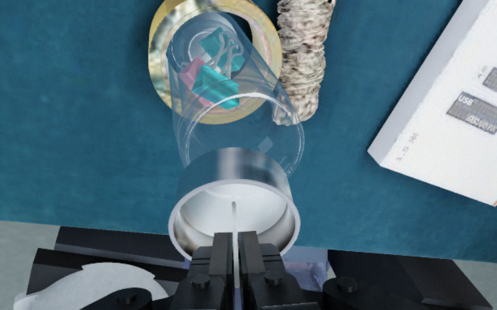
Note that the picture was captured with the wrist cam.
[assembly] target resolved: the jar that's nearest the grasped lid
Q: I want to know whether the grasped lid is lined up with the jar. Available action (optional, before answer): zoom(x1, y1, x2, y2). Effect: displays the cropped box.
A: zoom(90, 30, 370, 310)
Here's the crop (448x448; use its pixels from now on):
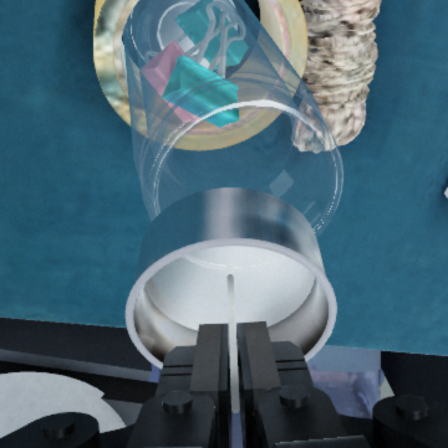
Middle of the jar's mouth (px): [247, 192]
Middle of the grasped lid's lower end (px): [229, 259]
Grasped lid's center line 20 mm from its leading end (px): [231, 314]
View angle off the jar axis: 31°
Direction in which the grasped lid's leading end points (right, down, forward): [-0.06, -0.60, 0.79]
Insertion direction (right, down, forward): [-0.19, -0.50, 0.85]
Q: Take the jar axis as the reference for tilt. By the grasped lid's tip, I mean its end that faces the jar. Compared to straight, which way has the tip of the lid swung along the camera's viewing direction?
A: Toward the camera
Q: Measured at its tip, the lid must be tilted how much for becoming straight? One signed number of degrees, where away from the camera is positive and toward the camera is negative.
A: +5°
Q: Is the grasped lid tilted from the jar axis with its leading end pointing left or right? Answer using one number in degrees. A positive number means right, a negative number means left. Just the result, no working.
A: 9
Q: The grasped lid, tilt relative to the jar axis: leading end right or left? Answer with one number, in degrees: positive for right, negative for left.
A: 9
